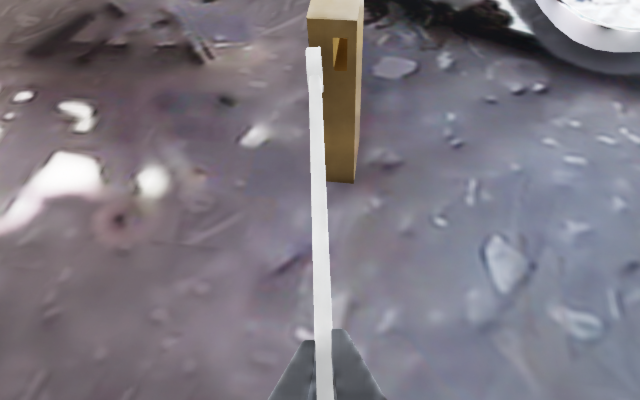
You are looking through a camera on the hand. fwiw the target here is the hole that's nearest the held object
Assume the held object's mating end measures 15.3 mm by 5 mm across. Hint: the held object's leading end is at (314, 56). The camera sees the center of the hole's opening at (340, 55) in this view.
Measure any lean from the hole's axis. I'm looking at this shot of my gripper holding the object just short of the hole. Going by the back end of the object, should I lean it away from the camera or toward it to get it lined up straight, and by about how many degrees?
Away from the camera, 2°
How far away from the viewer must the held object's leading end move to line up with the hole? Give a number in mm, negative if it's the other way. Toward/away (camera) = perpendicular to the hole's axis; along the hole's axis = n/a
+10
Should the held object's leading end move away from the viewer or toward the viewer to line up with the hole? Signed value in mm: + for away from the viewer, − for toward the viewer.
+10
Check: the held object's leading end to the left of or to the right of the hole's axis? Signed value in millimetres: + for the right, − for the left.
-9
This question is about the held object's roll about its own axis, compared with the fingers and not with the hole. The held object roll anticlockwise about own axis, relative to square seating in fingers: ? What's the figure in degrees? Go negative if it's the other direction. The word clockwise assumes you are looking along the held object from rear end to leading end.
+1
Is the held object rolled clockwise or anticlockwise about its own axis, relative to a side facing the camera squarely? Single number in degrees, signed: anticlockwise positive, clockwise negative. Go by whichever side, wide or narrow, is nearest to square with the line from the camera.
+2
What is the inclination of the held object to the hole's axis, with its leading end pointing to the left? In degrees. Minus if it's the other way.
+10
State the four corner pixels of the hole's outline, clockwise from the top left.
(332, 37), (347, 38), (347, 71), (333, 70)
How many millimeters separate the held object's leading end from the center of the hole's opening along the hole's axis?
16 mm
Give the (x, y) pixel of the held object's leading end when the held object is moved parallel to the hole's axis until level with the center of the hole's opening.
(320, 27)
